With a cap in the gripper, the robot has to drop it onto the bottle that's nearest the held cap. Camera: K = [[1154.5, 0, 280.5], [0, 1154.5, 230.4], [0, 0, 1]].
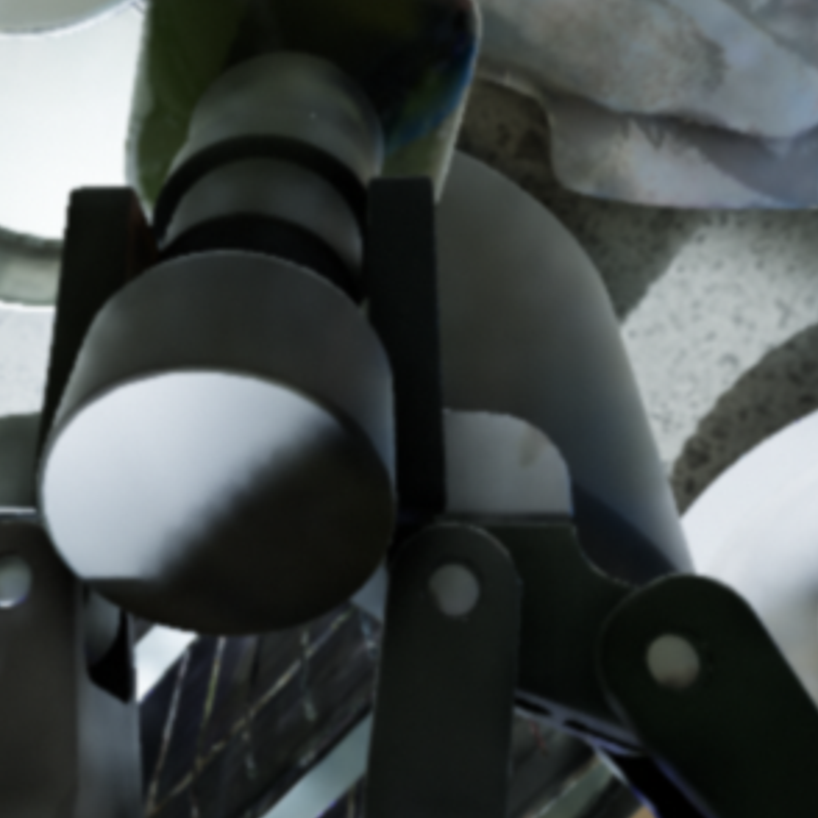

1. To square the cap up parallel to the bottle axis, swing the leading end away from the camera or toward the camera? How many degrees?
4 deg away
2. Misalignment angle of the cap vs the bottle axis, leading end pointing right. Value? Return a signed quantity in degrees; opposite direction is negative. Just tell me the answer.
-1
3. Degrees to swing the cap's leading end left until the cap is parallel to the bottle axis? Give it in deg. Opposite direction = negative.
-1
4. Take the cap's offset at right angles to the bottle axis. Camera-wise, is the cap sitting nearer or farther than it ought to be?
nearer
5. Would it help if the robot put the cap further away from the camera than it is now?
Yes
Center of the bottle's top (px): (251, 312)
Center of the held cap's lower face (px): (237, 377)
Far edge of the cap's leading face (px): (212, 491)
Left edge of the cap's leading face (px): (86, 348)
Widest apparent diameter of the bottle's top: 215 px
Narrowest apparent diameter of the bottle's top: 187 px
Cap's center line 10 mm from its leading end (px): (225, 444)
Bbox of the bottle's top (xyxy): [145, 213, 358, 404]
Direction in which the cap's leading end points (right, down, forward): [0.07, -0.49, 0.87]
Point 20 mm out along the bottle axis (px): (230, 409)
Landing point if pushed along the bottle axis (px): (256, 285)
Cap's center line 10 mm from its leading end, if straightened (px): (224, 436)
